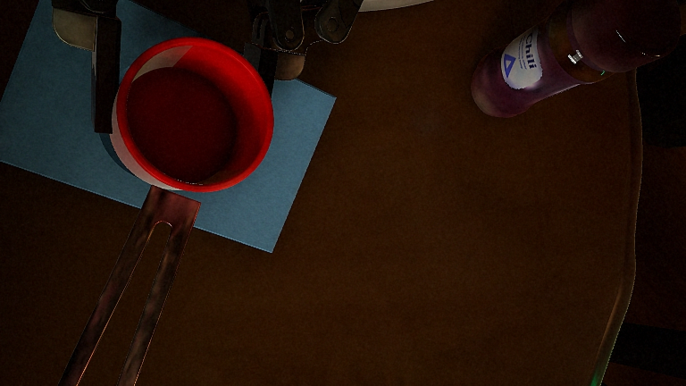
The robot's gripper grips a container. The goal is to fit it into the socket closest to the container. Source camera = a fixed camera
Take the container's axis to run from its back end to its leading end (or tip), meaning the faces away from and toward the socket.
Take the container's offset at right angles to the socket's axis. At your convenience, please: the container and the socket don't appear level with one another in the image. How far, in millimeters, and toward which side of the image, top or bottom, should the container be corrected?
Toward the top, 1.2 mm

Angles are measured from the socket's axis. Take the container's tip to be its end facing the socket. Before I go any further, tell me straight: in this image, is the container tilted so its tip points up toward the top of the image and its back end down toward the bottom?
No

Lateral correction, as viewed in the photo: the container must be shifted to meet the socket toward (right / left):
Left

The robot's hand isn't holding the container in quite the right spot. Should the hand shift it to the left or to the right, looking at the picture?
It should shift it to the left.

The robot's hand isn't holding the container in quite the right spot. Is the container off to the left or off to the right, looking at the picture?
It's off to the right.

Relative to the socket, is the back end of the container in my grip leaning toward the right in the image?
Yes

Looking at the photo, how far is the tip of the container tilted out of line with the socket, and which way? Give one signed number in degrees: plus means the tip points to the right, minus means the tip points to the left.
-15°

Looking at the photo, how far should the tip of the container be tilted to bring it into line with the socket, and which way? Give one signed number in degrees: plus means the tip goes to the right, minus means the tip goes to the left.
15°
